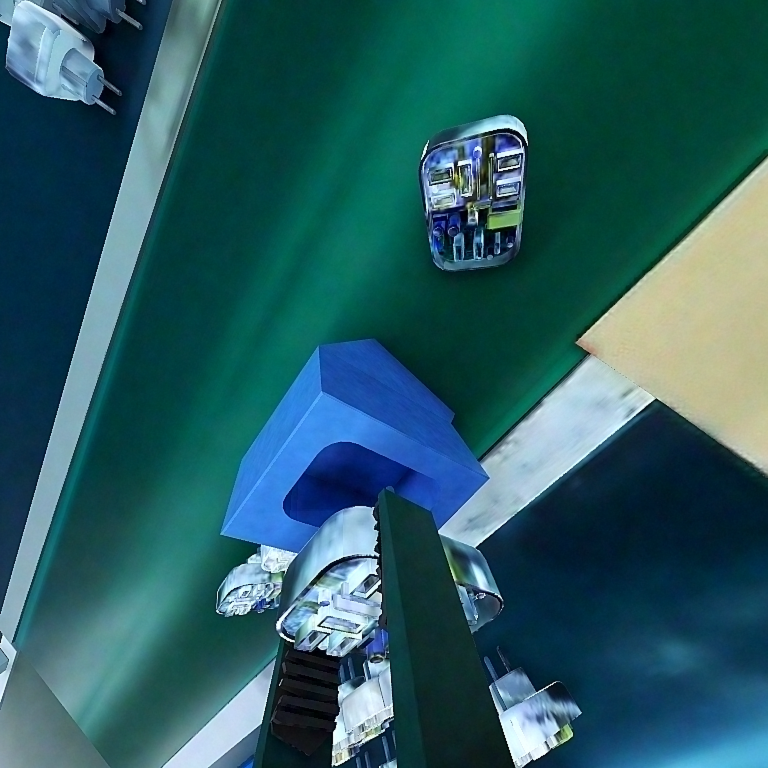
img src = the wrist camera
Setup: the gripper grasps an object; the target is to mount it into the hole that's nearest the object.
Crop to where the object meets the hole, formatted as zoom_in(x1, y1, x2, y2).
zoom_in(250, 310, 600, 660)
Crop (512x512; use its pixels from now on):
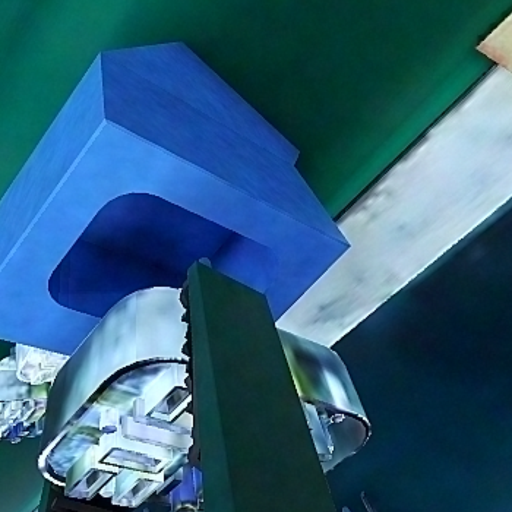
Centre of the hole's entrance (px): (171, 277)
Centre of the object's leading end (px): (189, 275)
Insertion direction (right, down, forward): [-0.21, -0.45, 0.87]
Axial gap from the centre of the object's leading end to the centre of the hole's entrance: 0.9 mm
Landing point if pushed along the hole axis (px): (188, 273)
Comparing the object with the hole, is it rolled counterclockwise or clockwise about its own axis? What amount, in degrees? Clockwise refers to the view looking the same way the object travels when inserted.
Counterclockwise, 2°
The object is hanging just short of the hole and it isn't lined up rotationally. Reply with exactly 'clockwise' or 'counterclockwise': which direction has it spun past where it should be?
counterclockwise
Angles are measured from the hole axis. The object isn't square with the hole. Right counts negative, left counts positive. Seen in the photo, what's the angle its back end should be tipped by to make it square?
-5°
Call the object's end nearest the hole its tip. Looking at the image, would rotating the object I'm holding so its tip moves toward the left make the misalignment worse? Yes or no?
No
